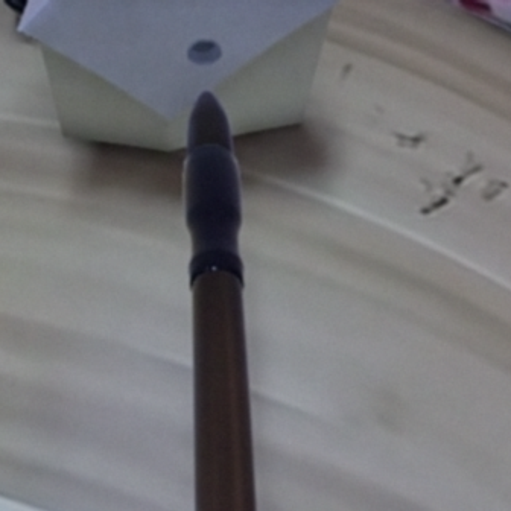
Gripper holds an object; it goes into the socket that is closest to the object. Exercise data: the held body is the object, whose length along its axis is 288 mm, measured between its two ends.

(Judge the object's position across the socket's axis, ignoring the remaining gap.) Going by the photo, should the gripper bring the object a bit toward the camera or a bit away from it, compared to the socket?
A bit away from the camera, 2.9 mm.
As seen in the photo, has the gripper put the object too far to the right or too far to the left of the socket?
It has put it too far to the left.
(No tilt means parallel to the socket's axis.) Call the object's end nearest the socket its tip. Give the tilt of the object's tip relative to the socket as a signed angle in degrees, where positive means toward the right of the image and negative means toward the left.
+2°
